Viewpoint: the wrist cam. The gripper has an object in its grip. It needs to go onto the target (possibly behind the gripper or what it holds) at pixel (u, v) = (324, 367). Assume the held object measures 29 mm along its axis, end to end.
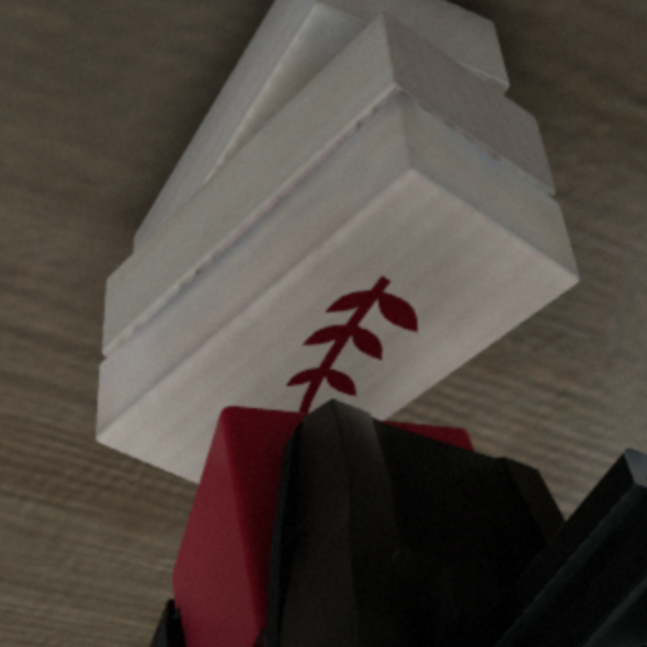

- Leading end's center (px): (315, 506)
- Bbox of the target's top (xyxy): [91, 169, 585, 513]
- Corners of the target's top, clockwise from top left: (91, 443), (412, 169), (585, 282), (259, 513)
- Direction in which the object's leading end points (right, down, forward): [-0.15, -0.63, 0.76]

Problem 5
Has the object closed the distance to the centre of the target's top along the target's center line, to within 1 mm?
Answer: No
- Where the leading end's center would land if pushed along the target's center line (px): (304, 371)

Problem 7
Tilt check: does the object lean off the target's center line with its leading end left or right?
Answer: Left

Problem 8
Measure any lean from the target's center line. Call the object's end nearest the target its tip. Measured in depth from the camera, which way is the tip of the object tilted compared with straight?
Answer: Away from the camera

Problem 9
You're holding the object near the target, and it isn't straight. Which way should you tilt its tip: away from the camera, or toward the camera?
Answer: toward

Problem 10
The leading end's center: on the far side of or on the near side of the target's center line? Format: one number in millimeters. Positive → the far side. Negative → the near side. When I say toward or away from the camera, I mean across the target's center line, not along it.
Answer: 0.5

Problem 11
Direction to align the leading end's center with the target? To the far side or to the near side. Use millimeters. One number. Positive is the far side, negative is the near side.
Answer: -0.5

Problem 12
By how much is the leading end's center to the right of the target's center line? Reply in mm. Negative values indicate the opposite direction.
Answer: -2.6

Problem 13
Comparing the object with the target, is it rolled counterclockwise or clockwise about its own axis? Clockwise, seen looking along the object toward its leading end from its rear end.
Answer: Counterclockwise

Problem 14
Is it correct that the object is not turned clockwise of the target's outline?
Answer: Yes

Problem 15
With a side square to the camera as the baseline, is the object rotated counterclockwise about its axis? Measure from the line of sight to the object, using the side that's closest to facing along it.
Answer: No
